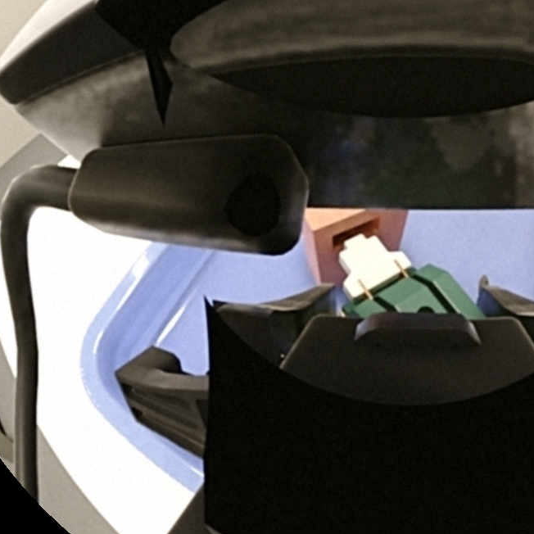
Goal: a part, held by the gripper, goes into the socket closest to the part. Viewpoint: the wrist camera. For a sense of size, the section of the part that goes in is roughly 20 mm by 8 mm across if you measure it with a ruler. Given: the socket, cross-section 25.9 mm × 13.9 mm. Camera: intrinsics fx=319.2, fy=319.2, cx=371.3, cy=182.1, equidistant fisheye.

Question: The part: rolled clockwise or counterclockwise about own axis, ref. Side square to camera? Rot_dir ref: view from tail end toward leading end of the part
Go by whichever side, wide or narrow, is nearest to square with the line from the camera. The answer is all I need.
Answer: Clockwise
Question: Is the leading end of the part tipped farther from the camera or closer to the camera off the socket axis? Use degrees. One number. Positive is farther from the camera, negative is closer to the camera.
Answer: -4
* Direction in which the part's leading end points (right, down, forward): [-0.55, -0.66, 0.51]
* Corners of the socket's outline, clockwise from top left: (332, 236), (380, 216), (378, 232), (332, 251)
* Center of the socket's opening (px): (356, 234)
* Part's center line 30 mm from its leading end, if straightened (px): (384, 291)
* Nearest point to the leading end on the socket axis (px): (358, 237)
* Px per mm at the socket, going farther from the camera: 1.0
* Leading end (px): (352, 241)
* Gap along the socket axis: 2.5 mm
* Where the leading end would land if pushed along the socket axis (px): (350, 238)
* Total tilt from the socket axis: 5°
